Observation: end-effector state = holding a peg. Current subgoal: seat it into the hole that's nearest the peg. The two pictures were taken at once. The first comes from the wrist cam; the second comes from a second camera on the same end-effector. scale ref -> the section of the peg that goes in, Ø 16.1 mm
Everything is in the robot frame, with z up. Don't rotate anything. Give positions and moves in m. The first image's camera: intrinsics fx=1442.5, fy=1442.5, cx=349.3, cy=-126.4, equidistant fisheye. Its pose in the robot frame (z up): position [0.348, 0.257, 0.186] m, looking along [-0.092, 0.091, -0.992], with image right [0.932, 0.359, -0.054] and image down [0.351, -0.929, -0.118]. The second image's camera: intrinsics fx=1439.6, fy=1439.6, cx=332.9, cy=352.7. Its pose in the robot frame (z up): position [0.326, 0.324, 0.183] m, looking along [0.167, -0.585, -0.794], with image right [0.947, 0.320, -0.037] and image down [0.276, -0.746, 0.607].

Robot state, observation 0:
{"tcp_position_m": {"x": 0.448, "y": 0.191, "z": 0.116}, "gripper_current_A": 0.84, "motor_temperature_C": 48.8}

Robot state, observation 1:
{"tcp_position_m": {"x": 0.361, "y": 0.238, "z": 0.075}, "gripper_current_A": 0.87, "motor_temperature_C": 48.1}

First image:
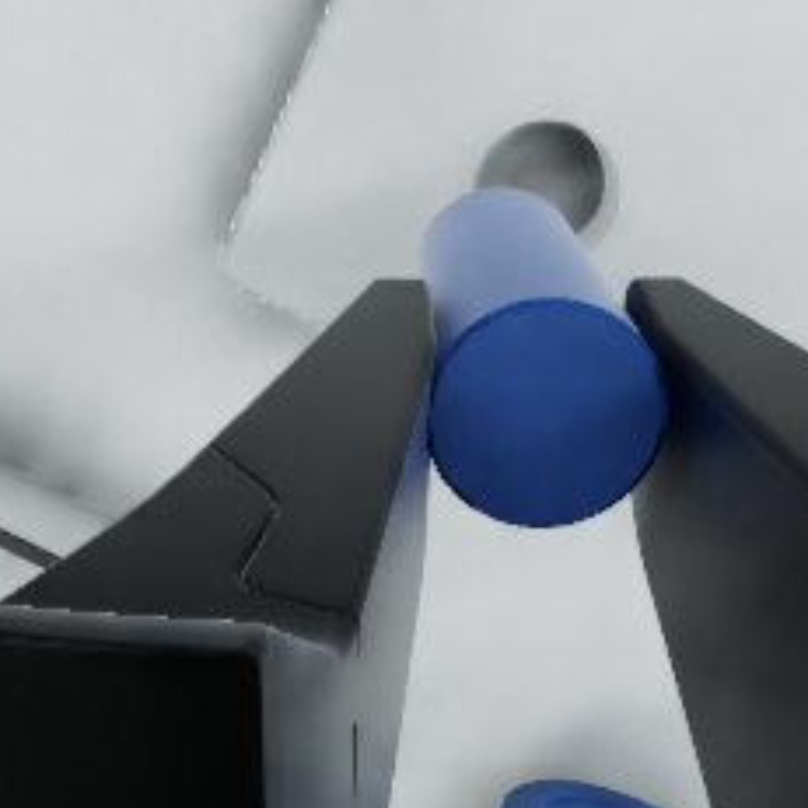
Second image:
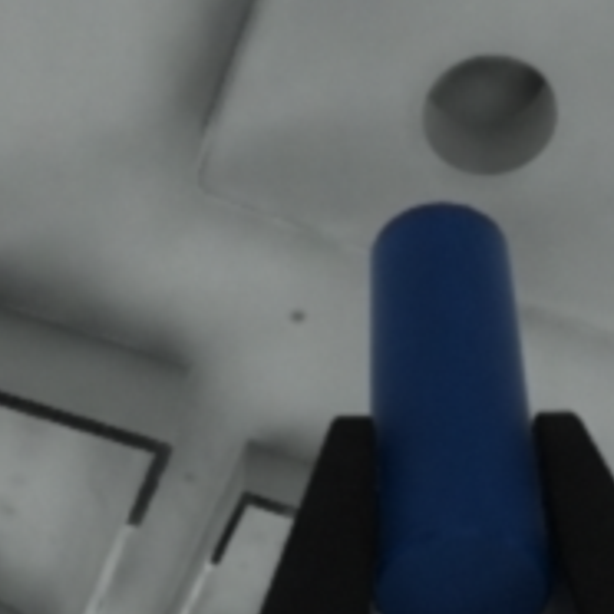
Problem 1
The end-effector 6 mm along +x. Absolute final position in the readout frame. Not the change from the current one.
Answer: {"x": 0.367, "y": 0.238, "z": 0.075}
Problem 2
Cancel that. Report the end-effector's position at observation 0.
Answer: {"x": 0.448, "y": 0.191, "z": 0.116}
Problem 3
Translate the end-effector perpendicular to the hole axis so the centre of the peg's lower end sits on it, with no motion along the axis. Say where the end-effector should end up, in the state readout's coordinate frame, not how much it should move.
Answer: {"x": 0.366, "y": 0.245, "z": 0.075}
